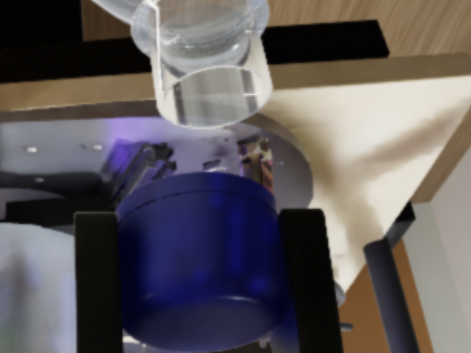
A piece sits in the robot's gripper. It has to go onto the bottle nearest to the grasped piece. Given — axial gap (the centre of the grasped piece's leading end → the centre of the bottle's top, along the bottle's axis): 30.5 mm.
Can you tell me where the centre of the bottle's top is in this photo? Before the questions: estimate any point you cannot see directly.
[214, 97]
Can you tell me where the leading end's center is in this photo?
[196, 217]
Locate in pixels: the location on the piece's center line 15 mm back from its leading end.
[202, 290]
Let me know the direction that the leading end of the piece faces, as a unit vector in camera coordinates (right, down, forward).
[-0.08, -0.76, 0.64]
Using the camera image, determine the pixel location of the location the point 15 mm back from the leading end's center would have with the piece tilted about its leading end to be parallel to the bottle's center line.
[208, 293]
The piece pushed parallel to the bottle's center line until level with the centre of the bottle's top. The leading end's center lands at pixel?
[174, 83]
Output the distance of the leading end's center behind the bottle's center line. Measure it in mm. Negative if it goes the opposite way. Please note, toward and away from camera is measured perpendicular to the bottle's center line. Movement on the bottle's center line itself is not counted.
-8
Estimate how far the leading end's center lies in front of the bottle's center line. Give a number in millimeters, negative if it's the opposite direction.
+8
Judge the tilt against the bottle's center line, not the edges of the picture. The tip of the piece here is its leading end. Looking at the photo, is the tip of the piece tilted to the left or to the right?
To the right.
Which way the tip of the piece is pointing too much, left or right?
It points too much to the right.
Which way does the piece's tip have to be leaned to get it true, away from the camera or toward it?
Toward
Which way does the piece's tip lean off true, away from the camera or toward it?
Away
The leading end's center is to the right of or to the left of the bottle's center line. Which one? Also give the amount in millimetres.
8 mm left
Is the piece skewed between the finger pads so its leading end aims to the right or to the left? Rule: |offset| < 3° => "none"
none
